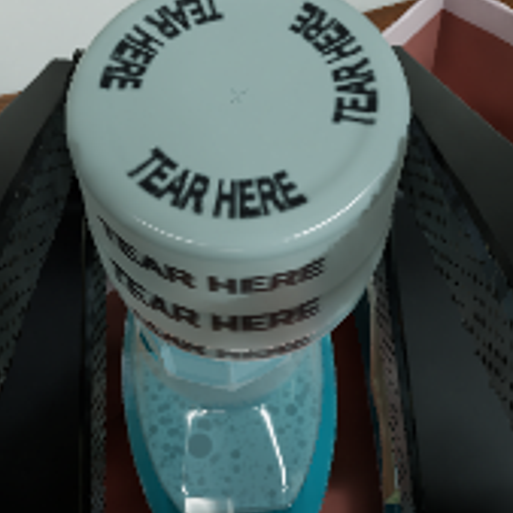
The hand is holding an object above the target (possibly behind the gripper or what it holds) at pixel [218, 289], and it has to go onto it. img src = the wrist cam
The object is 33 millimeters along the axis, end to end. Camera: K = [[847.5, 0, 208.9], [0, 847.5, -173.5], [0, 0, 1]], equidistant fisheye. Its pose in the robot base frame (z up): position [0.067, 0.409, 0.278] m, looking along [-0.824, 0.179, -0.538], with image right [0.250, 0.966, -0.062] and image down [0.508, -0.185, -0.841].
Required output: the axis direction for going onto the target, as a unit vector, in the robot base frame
[0.00, 0.00, -1.00]
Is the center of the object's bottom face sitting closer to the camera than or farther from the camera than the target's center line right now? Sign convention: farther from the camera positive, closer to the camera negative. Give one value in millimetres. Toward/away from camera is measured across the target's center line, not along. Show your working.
Lower end at [241, 239], target at [218, 289]
Gap along the axis ≈ 28.5 mm
Pushed straight on, it lands at [248, 331]
Its miss has a component of 44.8 px closer to the camera
Scale that way ≈ 5.86 px/mm
Offset = 44.8 / 5.86 = 7.6 mm
Answer: -7.6
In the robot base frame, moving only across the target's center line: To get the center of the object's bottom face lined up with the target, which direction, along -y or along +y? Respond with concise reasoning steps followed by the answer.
Move right ≈ -3.7 mm, along [0.18, 0.98, 0.00]
Move farther from the camera ≈ 7.6 mm, along [-0.98, 0.18, 0.00]
y: -3.7 × 0.98 + 7.6 × 0.18 = -2.3 mm
Answer: -y
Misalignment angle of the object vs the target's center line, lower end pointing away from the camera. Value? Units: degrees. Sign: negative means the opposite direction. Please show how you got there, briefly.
Lower end at [241, 239]
30 mm back along its center line: [237, 108]
If it were straight, that would be at [230, 81]
The difference has a component of 26.0 px closer to the camera
At about 8.36 px/mm, that's 26.0 / 8.36 = 3.1 mm
Its upper end leans asin(3.1 / 30) = 6° that way, so its lower end points farther from the camera
Answer: +6
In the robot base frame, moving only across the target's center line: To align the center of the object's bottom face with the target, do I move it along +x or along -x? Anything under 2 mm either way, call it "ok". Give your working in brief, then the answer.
Move right ≈ -3.7 mm, along [0.18, 0.98, 0.00]
Move farther from the camera ≈ 7.6 mm, along [-0.98, 0.18, 0.00]
x: -3.7 × 0.18 + 7.6 × -0.98 = -8.1 mm
Answer: -x
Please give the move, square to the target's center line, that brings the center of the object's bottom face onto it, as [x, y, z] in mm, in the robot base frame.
[-8.2, -2.3, 0.0]
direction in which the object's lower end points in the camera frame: [0.04, 0.78, 0.62]
